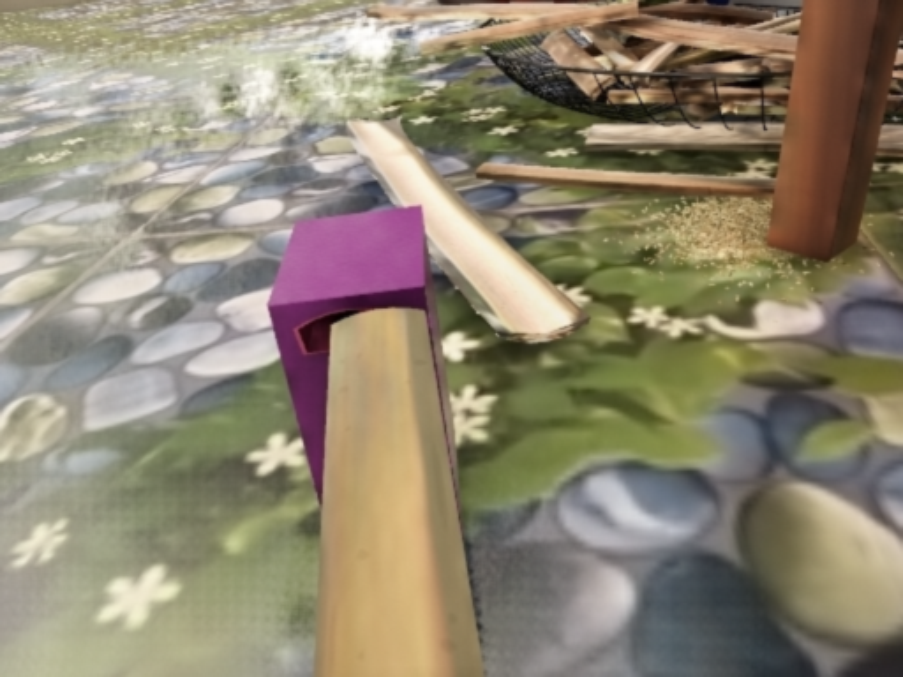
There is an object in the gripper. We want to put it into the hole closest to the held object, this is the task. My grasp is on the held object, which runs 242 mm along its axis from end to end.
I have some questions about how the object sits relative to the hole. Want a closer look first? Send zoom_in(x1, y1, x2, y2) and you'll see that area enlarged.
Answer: zoom_in(190, 190, 550, 550)
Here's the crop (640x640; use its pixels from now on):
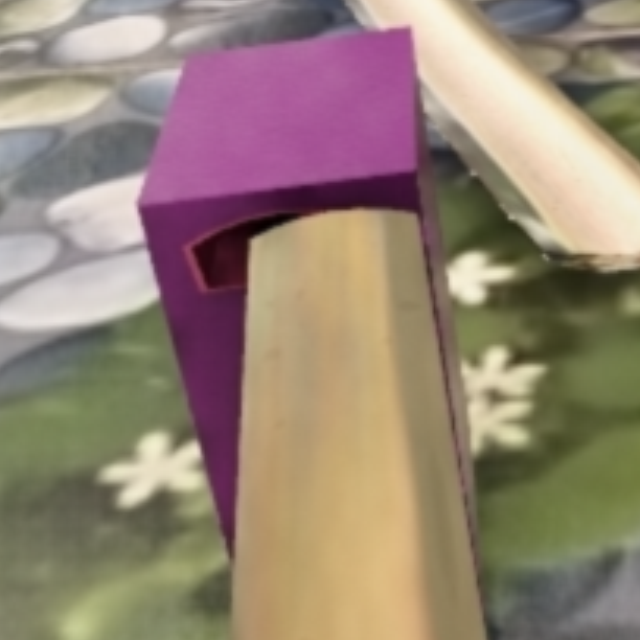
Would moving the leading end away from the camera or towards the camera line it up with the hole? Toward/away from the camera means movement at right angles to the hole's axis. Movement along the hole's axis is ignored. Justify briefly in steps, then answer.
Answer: Leading end at [335, 233], hole at [285, 246]
Gap along the axis ≈ 5.3 mm
Pushed straight in, it lands at [336, 215]
Its miss has a component of 36.0 px towards the camera
Scale that way ≈ 6.56 px/mm
Offset = 36.0 / 6.56 = 5.5 mm
Answer: Away
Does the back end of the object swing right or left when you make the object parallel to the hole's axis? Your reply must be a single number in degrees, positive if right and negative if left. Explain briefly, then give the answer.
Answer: Leading end at [335, 233]
50 mm back along its center line: [348, 468]
If it were straight, that would be at [318, 465]
The difference has a component of 30.2 px right
At about 9.93 px/mm, that's 30.2 / 9.93 = 3.0 mm
Its back end leans asin(3.0 / 50) = 3° that way, so its leading end points left
Answer: -3
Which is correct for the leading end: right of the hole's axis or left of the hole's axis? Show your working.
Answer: Leading end at [335, 233], hole at [285, 246]
Gap along the axis ≈ 5.3 mm
Pushed straight in, it lands at [336, 215]
Its miss has a component of 47.4 px right
Scale that way ≈ 7.47 px/mm
Offset = 47.4 / 7.47 = 6.3 mm
Answer: Right
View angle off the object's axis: 28°
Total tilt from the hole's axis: 3°
